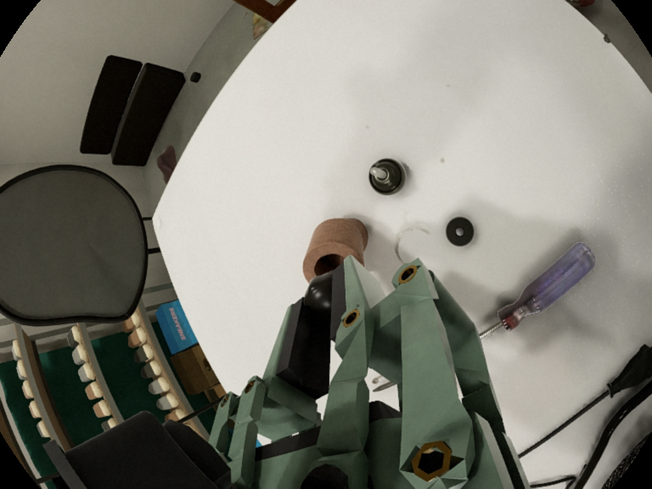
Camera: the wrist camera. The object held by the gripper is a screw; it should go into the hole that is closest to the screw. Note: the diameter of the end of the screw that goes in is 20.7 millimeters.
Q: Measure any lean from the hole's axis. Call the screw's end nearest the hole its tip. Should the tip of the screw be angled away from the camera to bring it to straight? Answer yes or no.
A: no
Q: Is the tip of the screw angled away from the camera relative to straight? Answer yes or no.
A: yes
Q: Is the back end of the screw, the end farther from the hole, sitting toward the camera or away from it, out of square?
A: Toward the camera
